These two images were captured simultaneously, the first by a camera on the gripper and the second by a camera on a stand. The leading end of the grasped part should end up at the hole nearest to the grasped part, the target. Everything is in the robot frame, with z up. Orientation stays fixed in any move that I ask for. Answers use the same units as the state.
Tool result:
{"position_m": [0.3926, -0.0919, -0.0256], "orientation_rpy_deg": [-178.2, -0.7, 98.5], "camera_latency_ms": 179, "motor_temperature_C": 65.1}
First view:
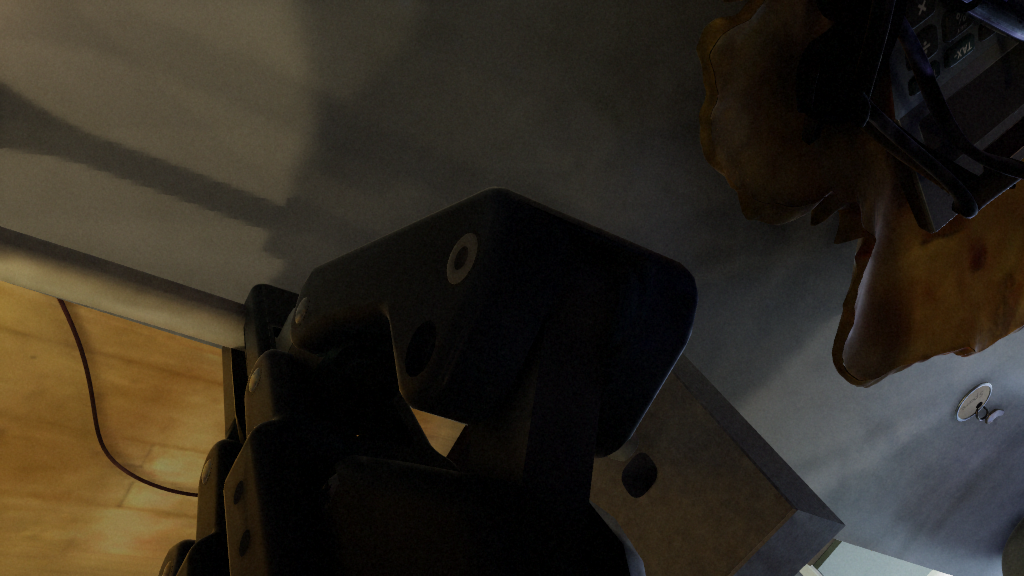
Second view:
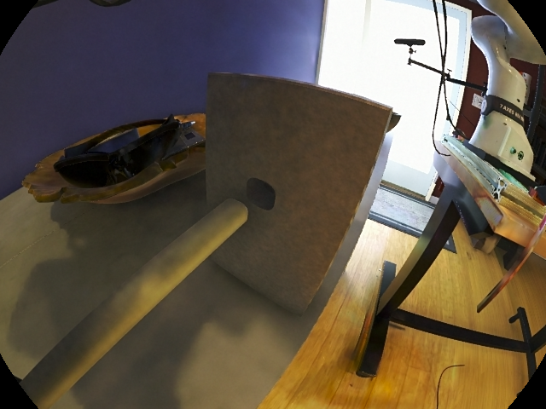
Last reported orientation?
[-178.2, -0.7, 98.5]
